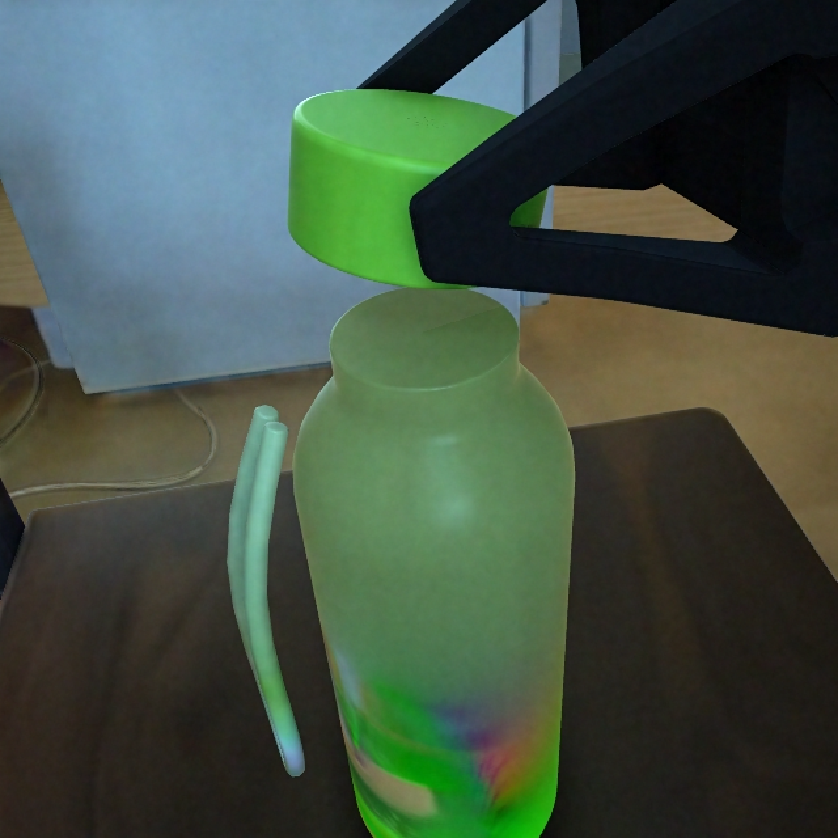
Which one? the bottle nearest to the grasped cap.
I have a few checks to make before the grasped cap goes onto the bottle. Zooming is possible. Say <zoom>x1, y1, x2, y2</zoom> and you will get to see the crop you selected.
<zoom>110, 30, 620, 540</zoom>
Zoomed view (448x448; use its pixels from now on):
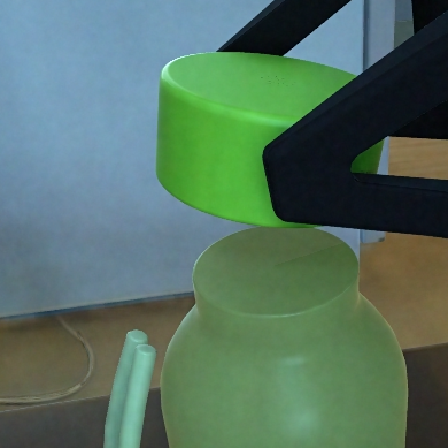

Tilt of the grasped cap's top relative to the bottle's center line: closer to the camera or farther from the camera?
farther

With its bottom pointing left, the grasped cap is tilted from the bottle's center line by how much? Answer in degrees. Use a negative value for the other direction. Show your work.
Bottom at (264, 181)
20 mm back along its center line: (276, 90)
If it were straight, that would be at (258, 92)
The difference has a component of 18.3 px right
At about 4.83 px/mm, that's 18.3 / 4.83 = 3.8 mm
Its top leans asin(3.8 / 20) = 11° that way, so its bottom points left
=> 11

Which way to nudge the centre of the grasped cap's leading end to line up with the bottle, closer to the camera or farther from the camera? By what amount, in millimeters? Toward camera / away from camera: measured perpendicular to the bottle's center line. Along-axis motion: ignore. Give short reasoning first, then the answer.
Bottom at (264, 181), bottle at (275, 265)
Gap along the axis ≈ 24.1 mm
Pushed straight on, it lands at (270, 272)
Its miss has a component of 6.6 px closer to the camera
Scale that way ≈ 2.24 px/mm
Offset = 6.6 / 2.24 = 2.9 mm
=> farther, 2.9 mm

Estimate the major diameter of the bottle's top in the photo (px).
168 px

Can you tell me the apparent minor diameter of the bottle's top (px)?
92 px

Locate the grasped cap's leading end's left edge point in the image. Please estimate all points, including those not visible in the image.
(155, 169)

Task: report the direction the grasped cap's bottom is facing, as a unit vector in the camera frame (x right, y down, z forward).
[-0.13, 0.82, 0.56]

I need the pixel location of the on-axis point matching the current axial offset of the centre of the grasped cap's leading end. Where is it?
(268, 175)

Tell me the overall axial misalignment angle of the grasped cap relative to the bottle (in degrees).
12 degrees

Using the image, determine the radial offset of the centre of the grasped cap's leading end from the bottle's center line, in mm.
3.2 mm
